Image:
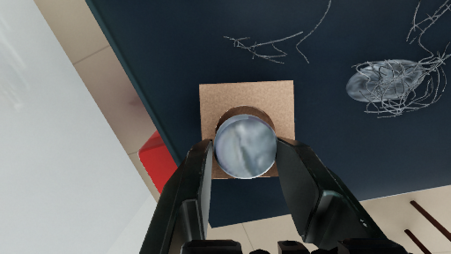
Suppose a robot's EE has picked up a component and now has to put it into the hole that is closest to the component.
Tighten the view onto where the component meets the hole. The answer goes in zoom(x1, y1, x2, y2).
zoom(170, 90, 300, 220)
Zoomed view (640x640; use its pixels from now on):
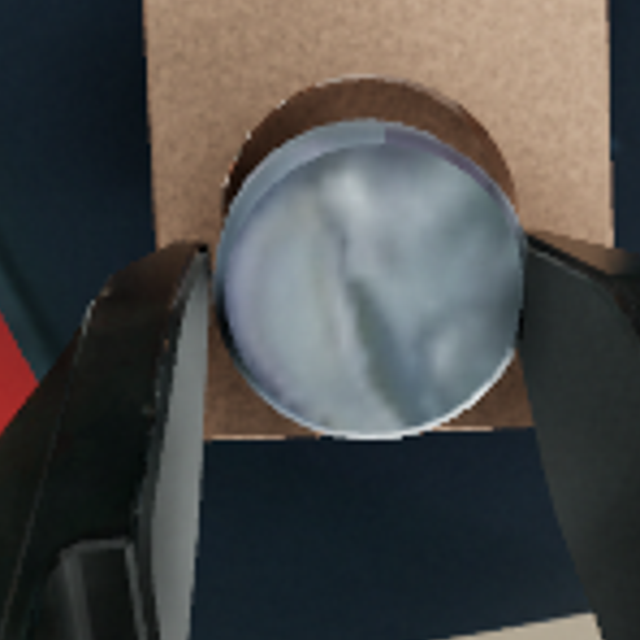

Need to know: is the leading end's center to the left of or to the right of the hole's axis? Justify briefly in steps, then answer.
Leading end at (362, 262), hole at (369, 226)
Gap along the axis ≈ 4.9 mm
Pushed straight in, it lands at (358, 257)
Its miss has a component of 10.2 px left
Scale that way ≈ 7.48 px/mm
Offset = 10.2 / 7.48 = 1.4 mm
=> left

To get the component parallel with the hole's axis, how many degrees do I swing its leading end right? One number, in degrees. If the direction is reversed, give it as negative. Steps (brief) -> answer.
Leading end at (362, 262)
10 mm back along its center line: (370, 284)
If it were straight, that would be at (371, 274)
The difference has a component of 0.2 px left
At about 8.58 px/mm, that's 0.2 / 8.58 = 0.0 mm
Its tail end leans asin(0.0 / 10) = 0° that way
=> 0

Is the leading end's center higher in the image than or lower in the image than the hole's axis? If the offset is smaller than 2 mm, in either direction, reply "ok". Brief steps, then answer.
Leading end at (362, 262), hole at (369, 226)
Gap along the axis ≈ 4.9 mm
Pushed straight in, it lands at (358, 257)
Its miss has a component of 30.4 px toward the bottom of the picture
Scale that way ≈ 7.49 px/mm
Offset = 30.4 / 7.49 = 4.1 mm
=> lower

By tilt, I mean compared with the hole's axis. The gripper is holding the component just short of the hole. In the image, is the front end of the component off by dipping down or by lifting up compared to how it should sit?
up

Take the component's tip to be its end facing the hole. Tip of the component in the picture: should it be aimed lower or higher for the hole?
lower

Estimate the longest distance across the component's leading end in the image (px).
287 px

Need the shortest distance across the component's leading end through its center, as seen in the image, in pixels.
276 px

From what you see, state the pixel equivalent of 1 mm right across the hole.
7.5

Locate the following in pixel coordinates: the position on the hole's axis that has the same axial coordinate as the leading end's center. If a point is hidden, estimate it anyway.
(373, 230)

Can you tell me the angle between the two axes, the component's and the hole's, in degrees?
7 degrees

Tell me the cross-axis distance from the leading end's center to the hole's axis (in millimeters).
4.3 mm
